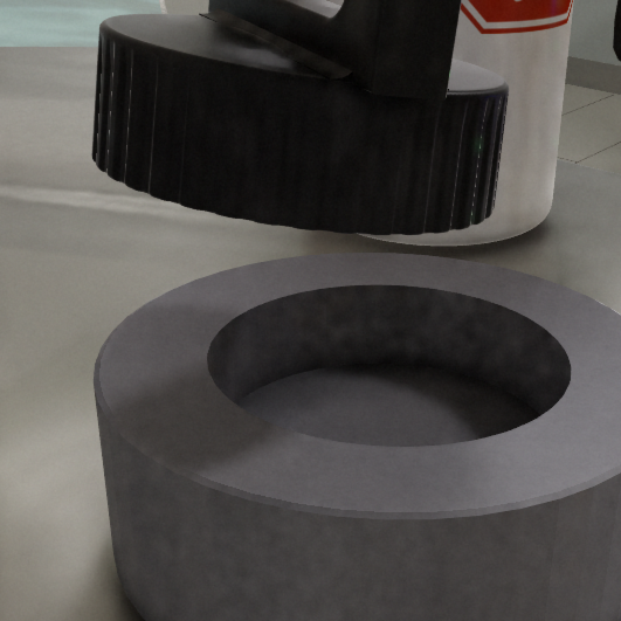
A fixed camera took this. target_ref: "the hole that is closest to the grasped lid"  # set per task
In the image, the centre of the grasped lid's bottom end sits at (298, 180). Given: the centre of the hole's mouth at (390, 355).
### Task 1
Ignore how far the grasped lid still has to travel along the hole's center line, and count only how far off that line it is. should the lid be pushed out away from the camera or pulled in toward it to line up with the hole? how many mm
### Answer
pushed out away from the camera, 3.3 mm

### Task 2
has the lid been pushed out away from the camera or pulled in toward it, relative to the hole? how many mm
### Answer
pulled in toward the camera, 3.3 mm

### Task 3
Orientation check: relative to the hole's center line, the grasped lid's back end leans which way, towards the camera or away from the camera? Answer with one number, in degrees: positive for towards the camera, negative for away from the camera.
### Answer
-5

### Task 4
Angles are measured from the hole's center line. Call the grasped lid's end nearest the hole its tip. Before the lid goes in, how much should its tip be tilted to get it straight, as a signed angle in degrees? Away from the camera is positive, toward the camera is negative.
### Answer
+5°
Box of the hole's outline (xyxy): [206, 284, 571, 446]
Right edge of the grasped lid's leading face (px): (492, 207)
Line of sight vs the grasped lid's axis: 77°
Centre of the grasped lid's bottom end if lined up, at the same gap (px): (396, 177)
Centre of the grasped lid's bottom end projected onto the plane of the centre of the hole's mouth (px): (300, 361)
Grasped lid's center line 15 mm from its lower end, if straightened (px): (297, 93)
